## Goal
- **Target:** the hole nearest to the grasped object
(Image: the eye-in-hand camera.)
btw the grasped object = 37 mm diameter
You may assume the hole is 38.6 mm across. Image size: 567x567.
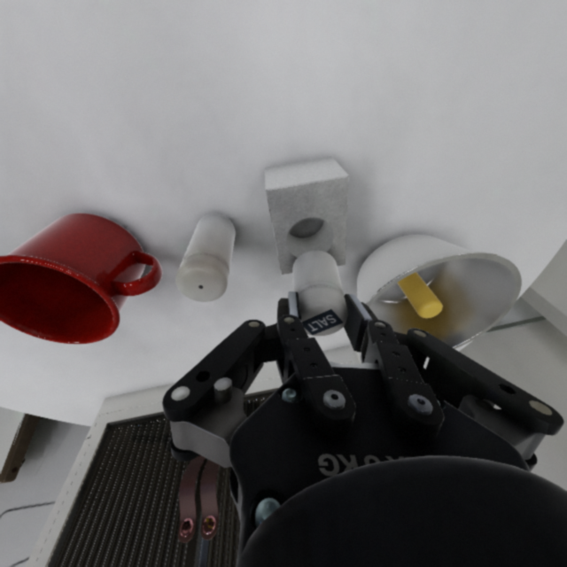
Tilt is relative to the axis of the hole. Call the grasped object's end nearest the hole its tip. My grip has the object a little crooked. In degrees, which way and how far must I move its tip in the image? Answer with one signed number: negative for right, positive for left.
5.5°

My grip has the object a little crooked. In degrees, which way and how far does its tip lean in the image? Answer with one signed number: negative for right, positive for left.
-5.5°

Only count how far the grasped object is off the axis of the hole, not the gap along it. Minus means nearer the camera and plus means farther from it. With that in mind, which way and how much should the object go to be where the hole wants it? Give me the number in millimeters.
-23.3 mm

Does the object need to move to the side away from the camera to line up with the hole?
No
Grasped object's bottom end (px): (314, 267)
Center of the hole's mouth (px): (310, 239)
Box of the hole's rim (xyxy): [286, 217, 333, 259]
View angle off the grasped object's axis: 38.4°
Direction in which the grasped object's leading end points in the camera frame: [0.02, -0.67, 0.74]
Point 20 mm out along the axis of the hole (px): (314, 253)
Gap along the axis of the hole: 6.2 mm
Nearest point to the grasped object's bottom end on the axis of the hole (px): (311, 243)
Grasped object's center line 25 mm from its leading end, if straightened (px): (319, 286)
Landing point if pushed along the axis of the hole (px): (313, 262)
